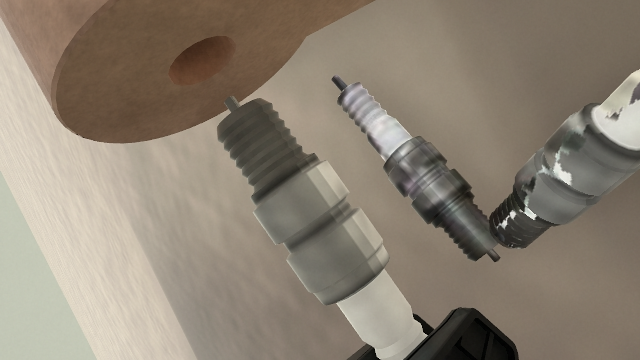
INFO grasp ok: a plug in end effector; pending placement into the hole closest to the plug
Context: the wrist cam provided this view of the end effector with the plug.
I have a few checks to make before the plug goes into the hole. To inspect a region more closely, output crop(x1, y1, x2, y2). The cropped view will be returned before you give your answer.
crop(60, 0, 380, 320)
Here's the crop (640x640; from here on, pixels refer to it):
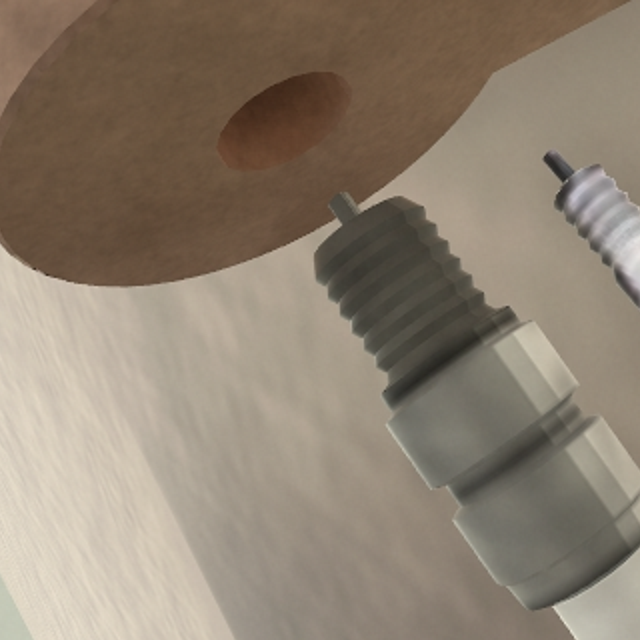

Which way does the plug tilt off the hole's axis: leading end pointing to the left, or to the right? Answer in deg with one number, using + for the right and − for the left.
-2.8

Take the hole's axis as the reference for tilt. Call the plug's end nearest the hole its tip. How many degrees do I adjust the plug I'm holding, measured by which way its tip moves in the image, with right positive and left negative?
2.8°

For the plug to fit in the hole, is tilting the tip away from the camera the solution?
Yes

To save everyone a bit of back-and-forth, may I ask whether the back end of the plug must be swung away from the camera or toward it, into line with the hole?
Toward
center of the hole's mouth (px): (286, 123)
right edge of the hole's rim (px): (350, 84)
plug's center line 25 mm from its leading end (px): (477, 396)
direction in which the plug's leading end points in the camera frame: [-0.58, -0.82, 0.00]
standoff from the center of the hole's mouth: 9.3 mm
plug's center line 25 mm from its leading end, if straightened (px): (466, 400)
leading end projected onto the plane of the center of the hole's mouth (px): (289, 122)
